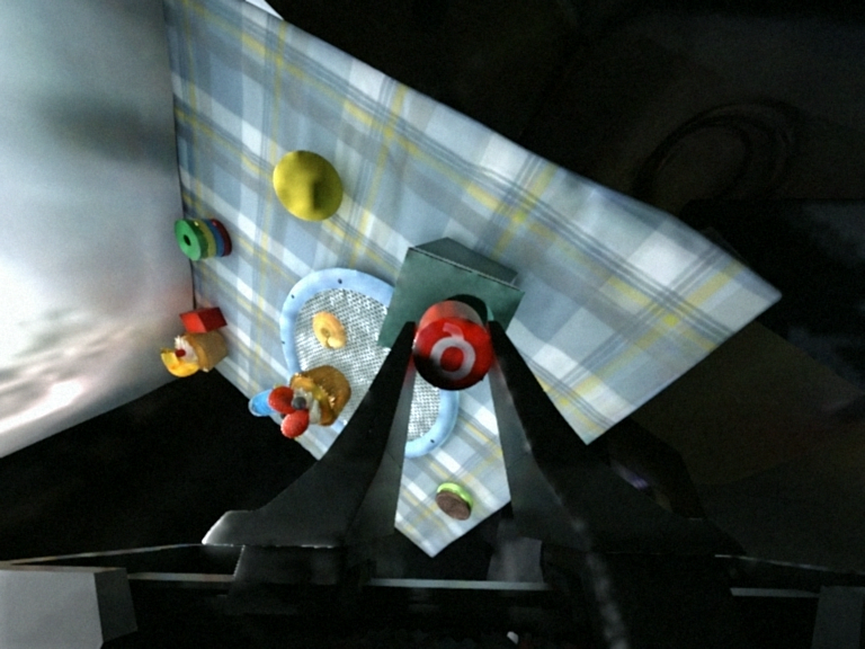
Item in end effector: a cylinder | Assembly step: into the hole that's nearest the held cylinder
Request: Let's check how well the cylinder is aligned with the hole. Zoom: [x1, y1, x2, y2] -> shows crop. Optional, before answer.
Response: [390, 230, 530, 370]
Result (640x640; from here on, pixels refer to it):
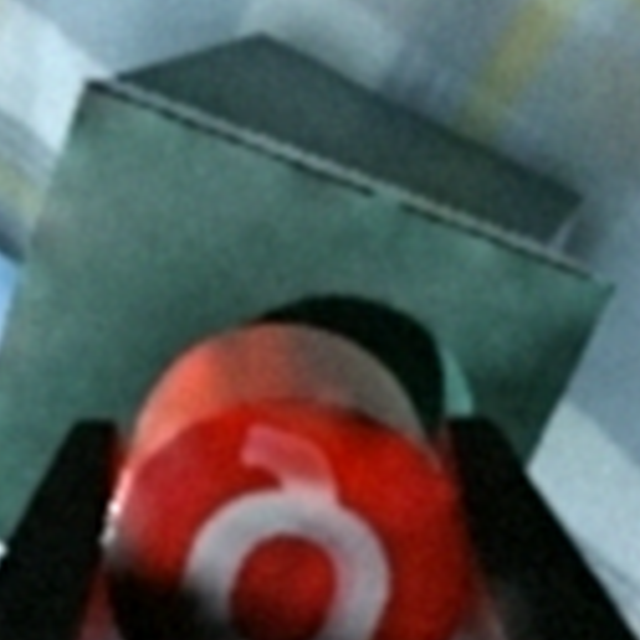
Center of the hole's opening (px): (331, 434)
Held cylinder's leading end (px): (276, 464)
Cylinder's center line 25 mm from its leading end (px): (284, 560)
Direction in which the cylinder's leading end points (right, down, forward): [0.04, -0.29, 0.96]
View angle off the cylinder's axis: 19 degrees
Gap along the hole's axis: 16.5 mm
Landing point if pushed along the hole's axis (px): (270, 419)
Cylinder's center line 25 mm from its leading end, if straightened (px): (290, 559)

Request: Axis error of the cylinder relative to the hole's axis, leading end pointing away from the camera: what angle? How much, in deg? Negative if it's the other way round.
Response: 0

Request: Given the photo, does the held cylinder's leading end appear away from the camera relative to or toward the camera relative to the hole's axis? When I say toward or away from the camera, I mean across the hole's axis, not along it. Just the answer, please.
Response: Toward
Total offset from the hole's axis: 7.3 mm
